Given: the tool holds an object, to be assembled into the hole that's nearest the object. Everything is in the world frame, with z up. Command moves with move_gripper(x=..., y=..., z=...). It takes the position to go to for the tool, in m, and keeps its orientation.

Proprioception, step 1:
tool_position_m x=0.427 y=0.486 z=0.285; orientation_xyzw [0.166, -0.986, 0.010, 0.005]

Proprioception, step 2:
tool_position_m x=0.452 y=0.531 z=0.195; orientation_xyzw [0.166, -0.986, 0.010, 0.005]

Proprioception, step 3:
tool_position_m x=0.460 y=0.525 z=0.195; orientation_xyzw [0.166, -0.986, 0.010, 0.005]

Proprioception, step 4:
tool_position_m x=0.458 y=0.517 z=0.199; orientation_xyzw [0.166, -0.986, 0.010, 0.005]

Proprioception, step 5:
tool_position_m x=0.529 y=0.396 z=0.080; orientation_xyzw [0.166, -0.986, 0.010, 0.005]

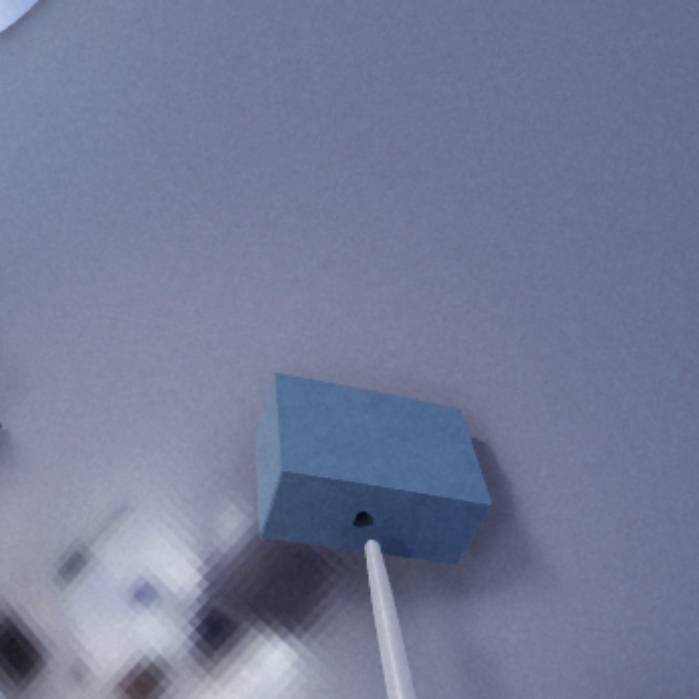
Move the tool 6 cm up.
move_gripper(x=0.529, y=0.396, z=0.140)
